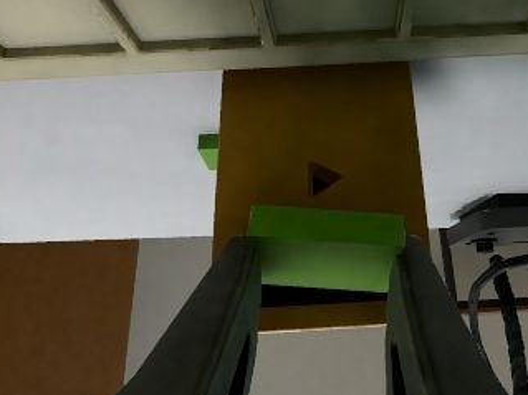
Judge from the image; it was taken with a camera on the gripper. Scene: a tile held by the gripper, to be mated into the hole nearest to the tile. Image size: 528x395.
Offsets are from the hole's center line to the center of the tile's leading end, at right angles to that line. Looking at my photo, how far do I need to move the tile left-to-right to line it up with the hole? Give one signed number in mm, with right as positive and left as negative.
-0.6 mm
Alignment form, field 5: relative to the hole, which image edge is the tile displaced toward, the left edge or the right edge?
Right edge
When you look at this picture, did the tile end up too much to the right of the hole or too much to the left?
right
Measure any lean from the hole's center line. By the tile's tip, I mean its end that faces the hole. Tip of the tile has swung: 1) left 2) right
1
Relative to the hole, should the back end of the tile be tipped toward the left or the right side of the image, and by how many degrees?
Toward the left side, 3.6 degrees
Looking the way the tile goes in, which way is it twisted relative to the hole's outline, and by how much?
Clockwise, 6.3°
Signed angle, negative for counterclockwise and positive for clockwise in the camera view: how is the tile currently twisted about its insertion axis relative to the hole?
6.3°
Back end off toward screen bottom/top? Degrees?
Toward screen top, 12.0°
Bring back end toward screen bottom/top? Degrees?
Toward screen bottom, 12.0°
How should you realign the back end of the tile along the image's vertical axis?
Tilt it down
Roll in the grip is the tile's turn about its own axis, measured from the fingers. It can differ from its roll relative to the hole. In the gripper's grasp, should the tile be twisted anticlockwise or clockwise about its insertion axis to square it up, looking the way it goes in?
Anticlockwise
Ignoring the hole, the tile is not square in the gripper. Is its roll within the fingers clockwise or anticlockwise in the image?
Clockwise
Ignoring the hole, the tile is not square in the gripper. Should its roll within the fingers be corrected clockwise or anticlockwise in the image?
Anticlockwise
